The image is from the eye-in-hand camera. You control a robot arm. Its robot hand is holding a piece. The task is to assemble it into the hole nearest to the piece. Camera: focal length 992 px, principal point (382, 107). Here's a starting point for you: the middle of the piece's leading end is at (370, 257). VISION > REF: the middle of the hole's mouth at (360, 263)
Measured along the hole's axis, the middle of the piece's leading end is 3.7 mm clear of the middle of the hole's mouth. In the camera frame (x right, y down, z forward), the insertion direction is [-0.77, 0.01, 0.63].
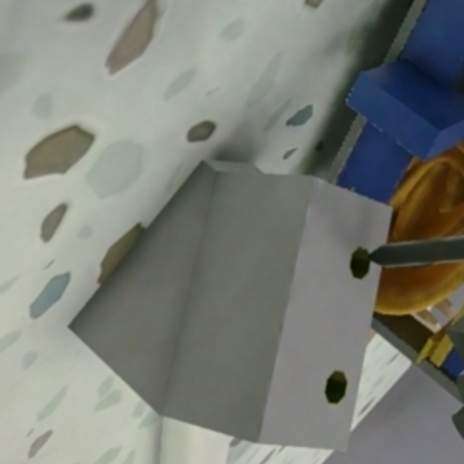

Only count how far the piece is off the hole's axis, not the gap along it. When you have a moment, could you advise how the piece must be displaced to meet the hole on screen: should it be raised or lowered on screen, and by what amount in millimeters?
Lowered, 2.1 mm

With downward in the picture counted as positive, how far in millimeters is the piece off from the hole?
-2.1 mm

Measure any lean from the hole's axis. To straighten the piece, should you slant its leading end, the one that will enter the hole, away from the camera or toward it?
toward

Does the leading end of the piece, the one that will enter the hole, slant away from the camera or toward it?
away

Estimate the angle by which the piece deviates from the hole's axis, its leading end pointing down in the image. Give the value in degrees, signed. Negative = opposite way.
7

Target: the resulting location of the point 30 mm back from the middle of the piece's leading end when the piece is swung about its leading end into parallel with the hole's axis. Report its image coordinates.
(455, 266)

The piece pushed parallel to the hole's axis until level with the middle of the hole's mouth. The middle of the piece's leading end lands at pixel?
(360, 255)

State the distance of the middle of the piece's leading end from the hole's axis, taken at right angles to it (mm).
2.1 mm
